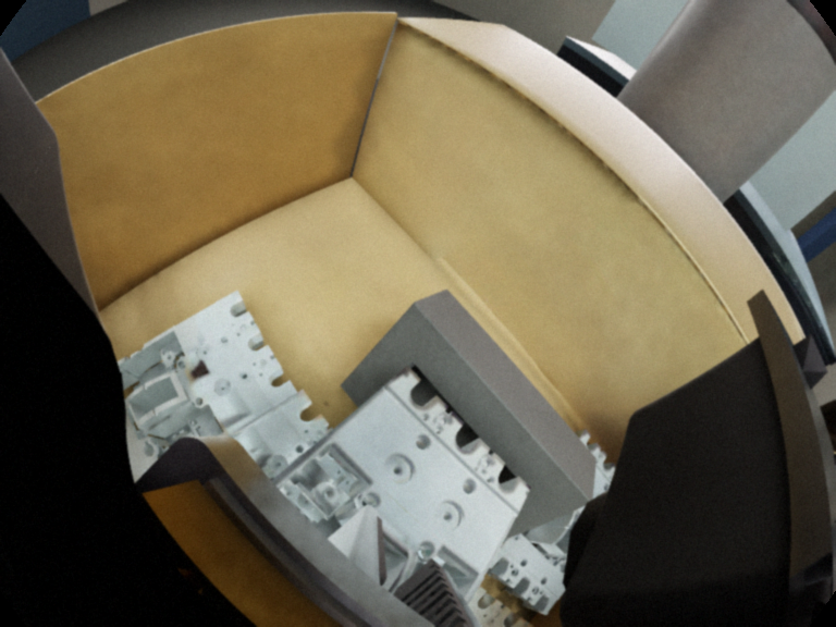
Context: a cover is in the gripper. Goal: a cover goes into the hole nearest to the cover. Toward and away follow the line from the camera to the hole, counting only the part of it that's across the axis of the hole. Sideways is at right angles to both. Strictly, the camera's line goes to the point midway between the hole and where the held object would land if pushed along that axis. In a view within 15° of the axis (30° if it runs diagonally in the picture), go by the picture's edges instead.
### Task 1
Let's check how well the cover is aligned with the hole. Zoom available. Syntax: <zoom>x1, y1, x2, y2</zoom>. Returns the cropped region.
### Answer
<zoom>390, 220, 720, 550</zoom>
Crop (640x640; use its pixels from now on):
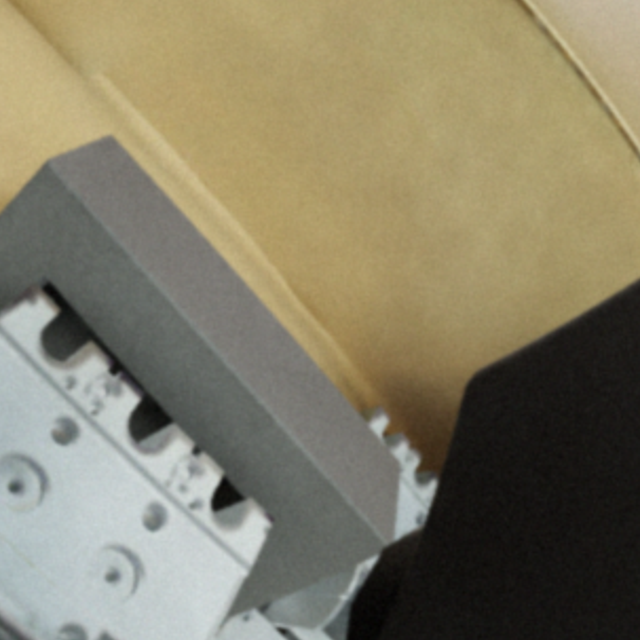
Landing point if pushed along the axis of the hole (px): [140, 403]
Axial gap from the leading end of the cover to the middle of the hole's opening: 14 mm
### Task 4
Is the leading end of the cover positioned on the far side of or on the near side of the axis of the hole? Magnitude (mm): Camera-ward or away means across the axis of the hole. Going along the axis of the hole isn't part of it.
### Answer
14 mm to the near side
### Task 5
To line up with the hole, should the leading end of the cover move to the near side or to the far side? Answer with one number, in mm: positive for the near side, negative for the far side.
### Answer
-14
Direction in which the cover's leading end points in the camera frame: [0.54, -0.38, 0.75]
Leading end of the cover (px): [116, 434]
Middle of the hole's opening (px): [103, 428]
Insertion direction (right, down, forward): [0.47, -0.22, 0.86]
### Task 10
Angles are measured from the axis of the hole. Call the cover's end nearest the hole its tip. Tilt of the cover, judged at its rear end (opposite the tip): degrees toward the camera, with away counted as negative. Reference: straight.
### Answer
-12°
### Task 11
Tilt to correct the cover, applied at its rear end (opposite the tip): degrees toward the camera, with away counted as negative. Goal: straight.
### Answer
12°
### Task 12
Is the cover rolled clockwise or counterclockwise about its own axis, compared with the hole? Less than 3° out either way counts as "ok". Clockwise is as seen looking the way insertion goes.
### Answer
ok
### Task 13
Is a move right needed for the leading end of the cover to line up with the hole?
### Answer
No
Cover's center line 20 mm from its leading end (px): [70, 493]
